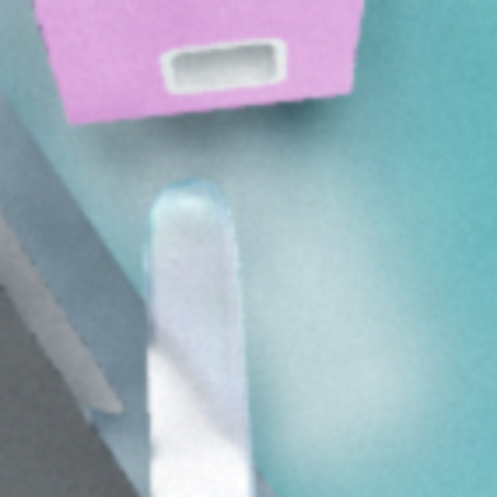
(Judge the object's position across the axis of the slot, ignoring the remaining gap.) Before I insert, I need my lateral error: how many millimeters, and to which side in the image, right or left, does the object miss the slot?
5 mm, left
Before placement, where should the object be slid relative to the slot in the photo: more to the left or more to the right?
It should be slid more to the right.
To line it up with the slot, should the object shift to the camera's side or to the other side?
the other side
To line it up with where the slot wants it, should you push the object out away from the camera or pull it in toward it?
Push out
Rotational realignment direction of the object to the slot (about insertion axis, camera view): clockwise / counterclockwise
clockwise
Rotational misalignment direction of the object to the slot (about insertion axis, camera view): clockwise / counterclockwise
counterclockwise
